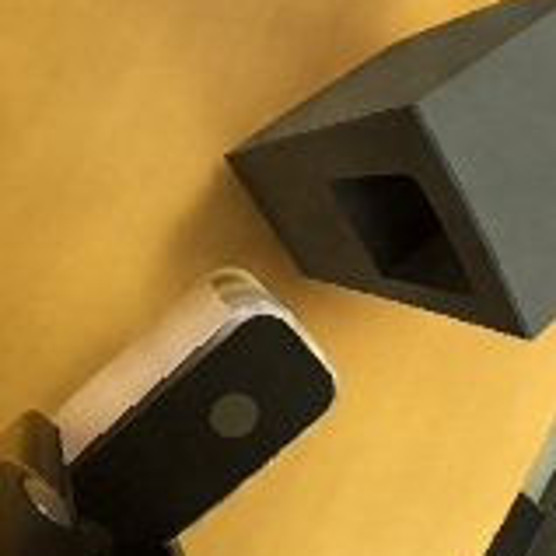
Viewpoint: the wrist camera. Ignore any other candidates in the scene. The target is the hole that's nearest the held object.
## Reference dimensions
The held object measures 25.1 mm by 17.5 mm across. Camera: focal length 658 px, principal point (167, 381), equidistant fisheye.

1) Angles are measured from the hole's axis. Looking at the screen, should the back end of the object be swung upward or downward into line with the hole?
upward

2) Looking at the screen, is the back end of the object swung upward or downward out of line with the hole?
downward

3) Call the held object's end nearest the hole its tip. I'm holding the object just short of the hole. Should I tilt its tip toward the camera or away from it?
Away from the camera.

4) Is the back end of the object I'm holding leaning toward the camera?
No.

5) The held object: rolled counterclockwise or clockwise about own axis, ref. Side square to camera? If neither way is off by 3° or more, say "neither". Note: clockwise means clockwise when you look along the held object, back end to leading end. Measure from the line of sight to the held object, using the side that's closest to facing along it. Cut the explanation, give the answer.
clockwise

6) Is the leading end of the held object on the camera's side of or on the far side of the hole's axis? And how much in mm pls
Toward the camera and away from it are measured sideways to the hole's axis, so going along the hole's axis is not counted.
camera's side, 2.3 mm
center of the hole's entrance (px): (396, 233)
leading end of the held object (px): (289, 315)
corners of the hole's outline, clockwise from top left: (323, 179), (414, 172), (480, 300), (382, 277)
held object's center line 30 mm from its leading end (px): (123, 461)
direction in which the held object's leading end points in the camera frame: [0.73, -0.65, -0.18]
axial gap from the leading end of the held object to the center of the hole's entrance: 20.2 mm
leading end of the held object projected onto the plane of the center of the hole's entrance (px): (401, 229)
